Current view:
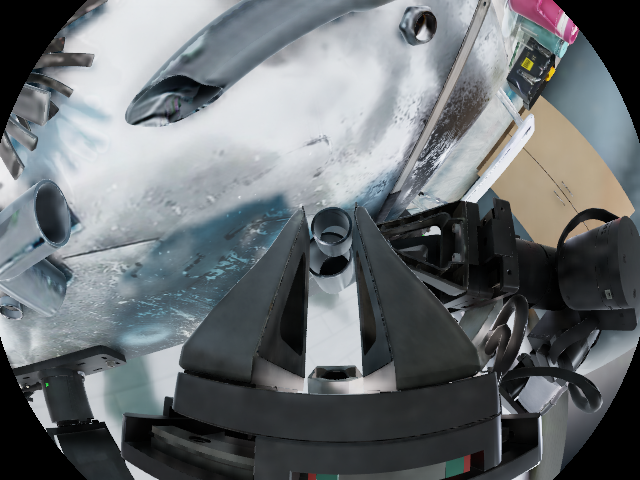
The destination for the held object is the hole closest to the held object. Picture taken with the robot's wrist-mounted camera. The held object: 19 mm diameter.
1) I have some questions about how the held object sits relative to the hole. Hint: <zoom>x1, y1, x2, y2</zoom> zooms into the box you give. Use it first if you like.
<zoom>280, 190, 400, 310</zoom>
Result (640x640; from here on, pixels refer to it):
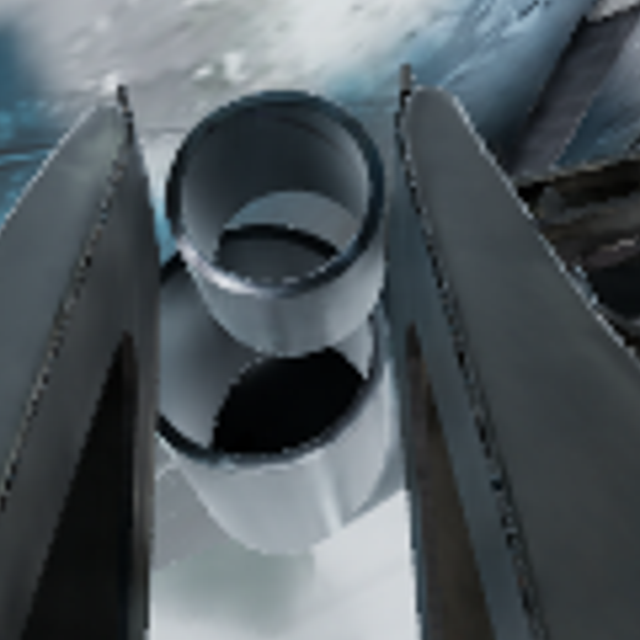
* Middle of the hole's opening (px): (255, 343)

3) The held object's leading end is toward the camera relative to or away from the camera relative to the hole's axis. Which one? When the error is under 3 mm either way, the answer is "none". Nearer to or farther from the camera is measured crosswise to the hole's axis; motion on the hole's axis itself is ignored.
Away
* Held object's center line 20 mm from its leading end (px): (277, 204)
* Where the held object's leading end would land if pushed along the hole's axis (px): (294, 279)

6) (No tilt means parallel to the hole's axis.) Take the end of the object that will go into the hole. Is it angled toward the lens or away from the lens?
Away from the lens

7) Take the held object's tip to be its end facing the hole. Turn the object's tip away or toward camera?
toward
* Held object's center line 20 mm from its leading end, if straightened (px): (275, 179)
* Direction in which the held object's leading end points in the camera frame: [0.13, 0.27, 0.95]
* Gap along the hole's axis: 3 mm
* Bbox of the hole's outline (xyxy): [140, 237, 371, 455]
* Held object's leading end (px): (292, 266)
